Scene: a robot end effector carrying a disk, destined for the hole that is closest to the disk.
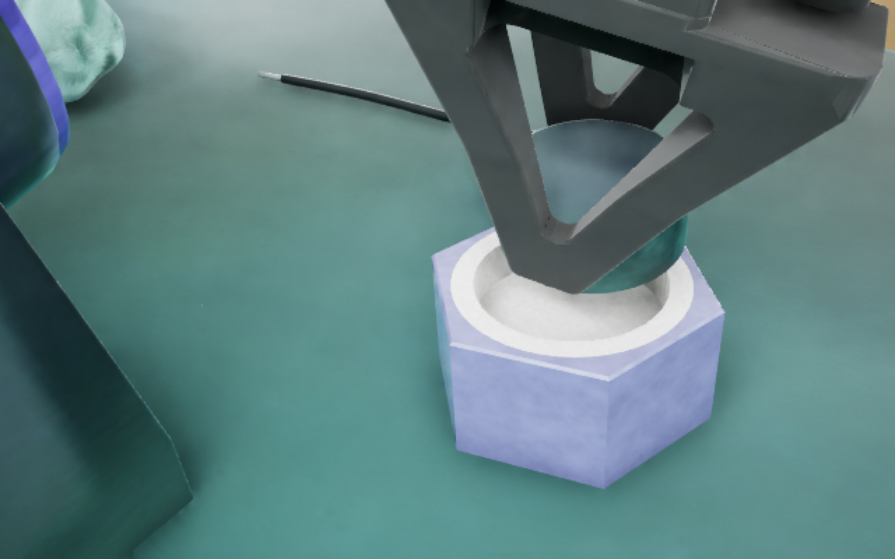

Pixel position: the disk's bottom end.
(591,231)
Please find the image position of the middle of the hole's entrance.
(570,280)
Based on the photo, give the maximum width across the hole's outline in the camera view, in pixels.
197
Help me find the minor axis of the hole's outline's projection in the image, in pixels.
113
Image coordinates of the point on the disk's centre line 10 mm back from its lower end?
(591,192)
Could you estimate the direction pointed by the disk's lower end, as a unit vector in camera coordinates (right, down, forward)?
[0.09, 0.74, 0.67]
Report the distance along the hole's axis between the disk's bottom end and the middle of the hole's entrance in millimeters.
6 mm
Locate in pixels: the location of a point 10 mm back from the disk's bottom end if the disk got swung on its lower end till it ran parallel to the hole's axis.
(593,189)
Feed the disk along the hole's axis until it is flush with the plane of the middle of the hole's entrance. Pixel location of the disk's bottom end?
(590,253)
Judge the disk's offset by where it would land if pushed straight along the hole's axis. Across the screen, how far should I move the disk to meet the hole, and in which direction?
4 mm to the left
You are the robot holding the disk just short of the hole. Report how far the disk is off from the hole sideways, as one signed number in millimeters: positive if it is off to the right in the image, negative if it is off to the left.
+4 mm
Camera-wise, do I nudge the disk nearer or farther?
nearer
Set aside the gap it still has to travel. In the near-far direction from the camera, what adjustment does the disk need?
Move it nearer the camera.
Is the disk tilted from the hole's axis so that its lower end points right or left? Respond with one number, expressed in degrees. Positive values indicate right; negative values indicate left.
1
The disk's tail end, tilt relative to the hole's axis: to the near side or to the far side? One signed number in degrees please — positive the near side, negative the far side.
7
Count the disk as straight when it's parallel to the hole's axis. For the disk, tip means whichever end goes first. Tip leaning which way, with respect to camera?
Away from the camera.
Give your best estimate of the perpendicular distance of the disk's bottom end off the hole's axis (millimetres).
11
